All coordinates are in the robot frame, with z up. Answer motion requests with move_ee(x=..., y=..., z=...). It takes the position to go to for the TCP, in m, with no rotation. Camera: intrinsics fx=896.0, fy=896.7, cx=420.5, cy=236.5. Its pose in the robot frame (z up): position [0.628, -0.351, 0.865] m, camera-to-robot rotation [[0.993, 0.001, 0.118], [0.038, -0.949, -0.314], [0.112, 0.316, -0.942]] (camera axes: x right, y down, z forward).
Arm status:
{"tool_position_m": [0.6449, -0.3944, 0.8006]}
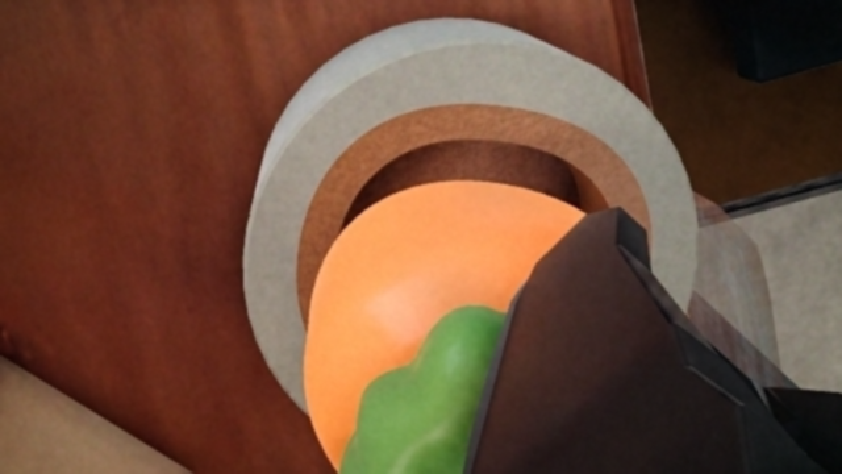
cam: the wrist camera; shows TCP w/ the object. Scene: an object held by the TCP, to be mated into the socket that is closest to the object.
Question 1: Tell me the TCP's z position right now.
0.8006 m
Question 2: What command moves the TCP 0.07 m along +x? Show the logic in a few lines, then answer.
Now at [0.6449, -0.3944, 0.8006]
Move by [0.0700, 0.0000, 0.0000]
x: 0.6449 + 0.0700 = 0.7149
y: -0.3944 + 0.0000 = -0.3944
z: 0.8006 + 0.0000 = 0.8006
Final answer: move_ee(x=0.7149, y=-0.3944, z=0.8006)
